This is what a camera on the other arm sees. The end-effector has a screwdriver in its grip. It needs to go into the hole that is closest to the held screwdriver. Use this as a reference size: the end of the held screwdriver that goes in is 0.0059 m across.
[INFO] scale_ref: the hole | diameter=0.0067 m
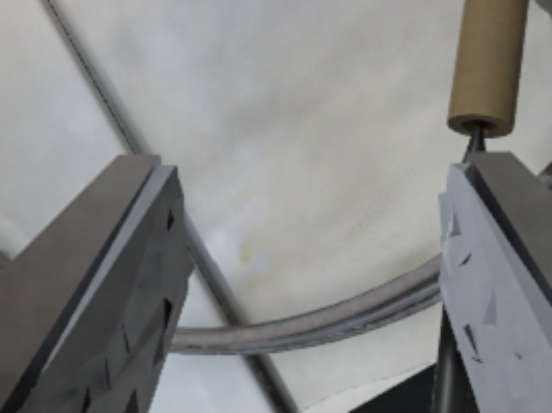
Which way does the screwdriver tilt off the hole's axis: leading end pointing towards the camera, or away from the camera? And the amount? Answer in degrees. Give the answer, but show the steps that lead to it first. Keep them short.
If it were straight, the screwdriver would be seen about 69° from end-on
It's seen about 77° from end-on
Its back end leans 77 - 69 = 8° away from the camera, so its leading end points towards the camera
Final answer: towards, 8 deg
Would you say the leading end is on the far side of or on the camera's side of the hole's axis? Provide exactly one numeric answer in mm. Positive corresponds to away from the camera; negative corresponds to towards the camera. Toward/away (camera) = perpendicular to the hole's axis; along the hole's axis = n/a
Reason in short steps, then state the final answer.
Leading end at (478, 128), hole at (479, 126)
Gap along the axis ≈ 1.0 mm
Pushed straight in, it lands at (479, 122)
Its miss has a component of 3.8 px towards the camera
Scale that way ≈ 1.95 px/mm
Offset = 3.8 / 1.95 = 1.9 mm
Final answer: -1.9
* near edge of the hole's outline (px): (480, 120)
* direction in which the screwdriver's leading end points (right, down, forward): [0.13, -0.98, 0.12]
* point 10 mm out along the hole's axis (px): (472, 177)
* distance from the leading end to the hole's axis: 2.0 mm
